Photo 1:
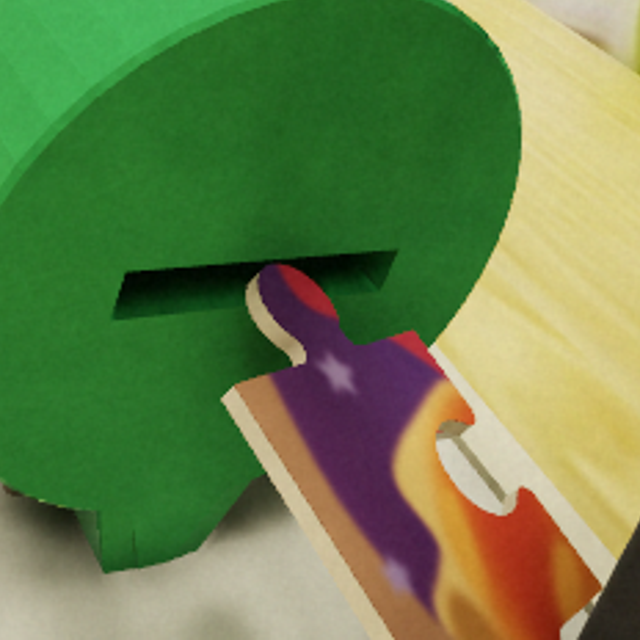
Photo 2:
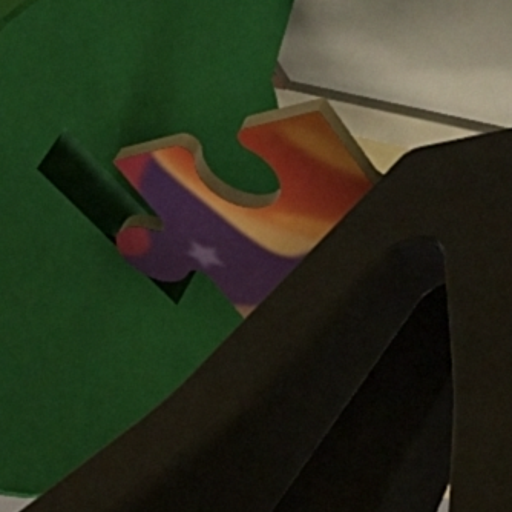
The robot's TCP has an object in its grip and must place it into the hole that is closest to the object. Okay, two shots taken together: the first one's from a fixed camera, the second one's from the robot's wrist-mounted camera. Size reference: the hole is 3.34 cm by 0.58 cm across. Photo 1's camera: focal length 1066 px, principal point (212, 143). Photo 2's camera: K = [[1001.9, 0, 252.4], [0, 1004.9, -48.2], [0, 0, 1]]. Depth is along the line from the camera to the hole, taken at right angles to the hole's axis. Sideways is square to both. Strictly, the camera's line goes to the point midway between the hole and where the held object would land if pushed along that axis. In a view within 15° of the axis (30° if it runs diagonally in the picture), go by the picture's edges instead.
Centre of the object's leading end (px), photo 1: (265, 270)
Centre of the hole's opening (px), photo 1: (265, 282)
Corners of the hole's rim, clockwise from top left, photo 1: (125, 271), (399, 249), (380, 291), (109, 321)
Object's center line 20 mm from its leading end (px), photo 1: (387, 446)
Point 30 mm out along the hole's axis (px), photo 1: (448, 516)
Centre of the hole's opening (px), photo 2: (124, 222)
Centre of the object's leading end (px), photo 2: (128, 252)
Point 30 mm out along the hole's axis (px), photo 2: (316, 288)
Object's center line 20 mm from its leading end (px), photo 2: (249, 232)
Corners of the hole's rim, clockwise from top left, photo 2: (64, 126), (198, 266), (177, 305), (36, 168)
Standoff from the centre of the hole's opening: 1.5 mm
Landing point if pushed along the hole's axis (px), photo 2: (120, 249)
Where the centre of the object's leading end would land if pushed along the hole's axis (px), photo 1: (258, 261)

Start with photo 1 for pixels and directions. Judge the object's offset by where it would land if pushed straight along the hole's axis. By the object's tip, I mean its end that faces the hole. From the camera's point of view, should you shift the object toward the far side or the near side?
The far side

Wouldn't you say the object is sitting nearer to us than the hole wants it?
Yes

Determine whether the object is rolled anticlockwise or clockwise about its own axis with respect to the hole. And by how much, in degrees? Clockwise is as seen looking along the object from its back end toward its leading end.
11 deg clockwise

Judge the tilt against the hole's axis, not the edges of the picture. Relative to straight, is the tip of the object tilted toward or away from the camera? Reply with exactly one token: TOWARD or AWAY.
TOWARD

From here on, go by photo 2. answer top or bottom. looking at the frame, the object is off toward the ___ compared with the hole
bottom

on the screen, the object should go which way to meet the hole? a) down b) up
b
